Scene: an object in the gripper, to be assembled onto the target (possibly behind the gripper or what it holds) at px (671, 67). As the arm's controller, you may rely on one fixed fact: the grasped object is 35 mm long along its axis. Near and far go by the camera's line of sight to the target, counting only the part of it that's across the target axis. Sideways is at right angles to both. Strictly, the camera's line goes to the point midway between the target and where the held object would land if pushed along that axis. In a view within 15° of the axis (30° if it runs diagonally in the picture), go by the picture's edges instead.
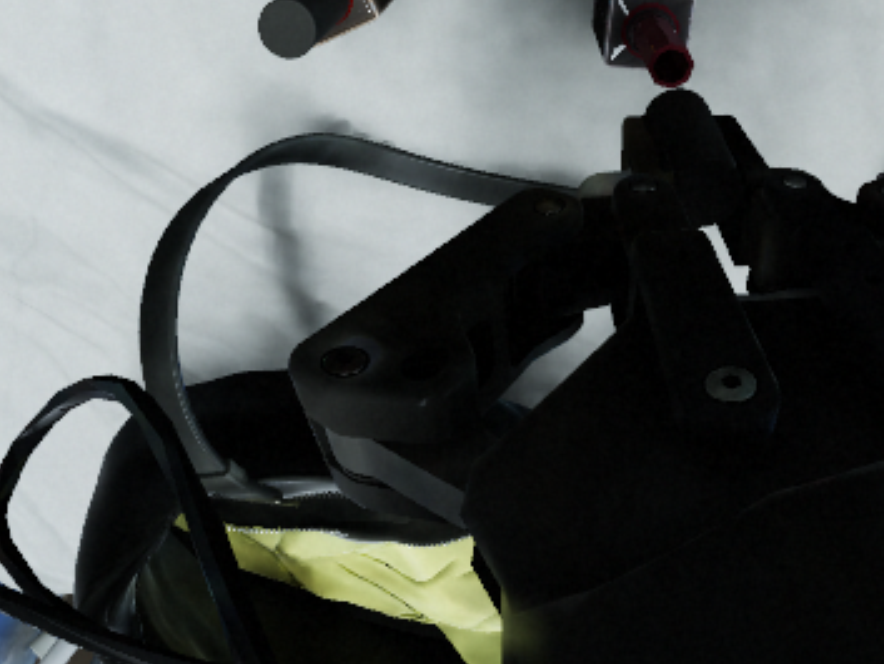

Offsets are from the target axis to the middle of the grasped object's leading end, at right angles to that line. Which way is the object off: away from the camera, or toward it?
away
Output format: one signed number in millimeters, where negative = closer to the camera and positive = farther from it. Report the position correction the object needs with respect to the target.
-6.9
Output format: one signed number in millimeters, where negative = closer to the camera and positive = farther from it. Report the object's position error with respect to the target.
6.9
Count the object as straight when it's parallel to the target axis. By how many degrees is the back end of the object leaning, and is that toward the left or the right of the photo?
2°, toward the left.
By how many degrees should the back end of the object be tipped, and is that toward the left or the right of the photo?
2°, toward the right.
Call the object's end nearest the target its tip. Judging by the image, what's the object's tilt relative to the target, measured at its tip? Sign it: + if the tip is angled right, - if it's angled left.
2°
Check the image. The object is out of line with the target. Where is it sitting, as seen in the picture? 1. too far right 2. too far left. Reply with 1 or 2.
2
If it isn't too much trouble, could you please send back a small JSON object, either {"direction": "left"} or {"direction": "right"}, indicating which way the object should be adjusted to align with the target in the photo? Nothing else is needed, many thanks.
{"direction": "right"}
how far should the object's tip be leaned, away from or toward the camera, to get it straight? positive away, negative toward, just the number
+3°
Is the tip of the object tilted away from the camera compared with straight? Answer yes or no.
no
